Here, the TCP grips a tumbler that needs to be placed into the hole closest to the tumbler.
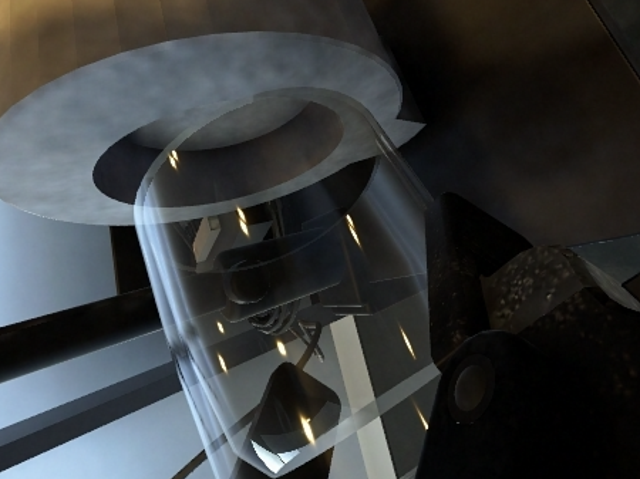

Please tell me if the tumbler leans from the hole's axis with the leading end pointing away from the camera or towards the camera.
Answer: Away

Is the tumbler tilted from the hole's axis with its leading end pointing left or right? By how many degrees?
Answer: Left, 7°

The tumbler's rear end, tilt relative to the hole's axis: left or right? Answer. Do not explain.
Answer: Right

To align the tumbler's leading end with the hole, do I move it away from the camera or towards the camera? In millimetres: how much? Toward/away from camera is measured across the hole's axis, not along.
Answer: Away, 6.4 mm

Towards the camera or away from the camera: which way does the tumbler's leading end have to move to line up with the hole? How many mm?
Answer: Away, 6.4 mm
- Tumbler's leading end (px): (276, 196)
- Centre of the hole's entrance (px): (233, 164)
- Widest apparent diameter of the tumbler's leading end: 264 px
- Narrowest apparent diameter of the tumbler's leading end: 163 px
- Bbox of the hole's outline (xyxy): [92, 97, 343, 207]
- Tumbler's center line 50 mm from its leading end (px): (357, 360)
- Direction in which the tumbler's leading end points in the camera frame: [-0.45, -0.64, 0.62]
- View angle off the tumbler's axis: 53°
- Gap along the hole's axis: 16.4 mm
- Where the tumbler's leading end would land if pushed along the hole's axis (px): (262, 149)
